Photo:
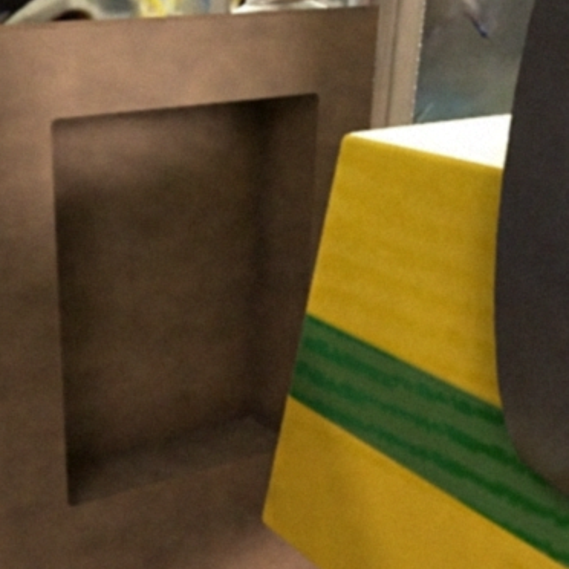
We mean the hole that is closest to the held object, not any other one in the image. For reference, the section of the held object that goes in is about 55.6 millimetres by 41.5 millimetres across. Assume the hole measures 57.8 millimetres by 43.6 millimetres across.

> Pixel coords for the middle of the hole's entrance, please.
(191, 303)
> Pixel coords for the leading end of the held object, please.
(400, 320)
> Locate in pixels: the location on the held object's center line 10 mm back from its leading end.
(471, 351)
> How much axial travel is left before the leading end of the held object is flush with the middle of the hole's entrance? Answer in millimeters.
16.7 mm
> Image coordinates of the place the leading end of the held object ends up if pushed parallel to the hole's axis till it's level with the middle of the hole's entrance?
(311, 292)
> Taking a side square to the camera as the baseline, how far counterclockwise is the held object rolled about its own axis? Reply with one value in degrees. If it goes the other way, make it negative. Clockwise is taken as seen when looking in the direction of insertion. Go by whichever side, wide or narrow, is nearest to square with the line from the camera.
25
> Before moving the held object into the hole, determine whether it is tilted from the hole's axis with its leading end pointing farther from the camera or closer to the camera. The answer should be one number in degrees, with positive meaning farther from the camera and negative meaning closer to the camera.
-10
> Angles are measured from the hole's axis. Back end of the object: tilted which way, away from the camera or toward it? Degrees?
Away from the camera, 10°
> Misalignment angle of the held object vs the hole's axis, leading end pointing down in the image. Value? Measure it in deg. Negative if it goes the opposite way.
-5
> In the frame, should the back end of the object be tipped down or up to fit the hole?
up
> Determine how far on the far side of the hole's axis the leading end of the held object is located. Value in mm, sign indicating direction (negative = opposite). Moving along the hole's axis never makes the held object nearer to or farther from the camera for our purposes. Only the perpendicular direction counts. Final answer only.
21.2
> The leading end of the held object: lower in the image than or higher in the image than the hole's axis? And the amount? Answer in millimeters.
Higher, 7.8 mm
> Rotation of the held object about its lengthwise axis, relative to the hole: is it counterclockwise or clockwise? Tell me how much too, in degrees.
Clockwise, 1°
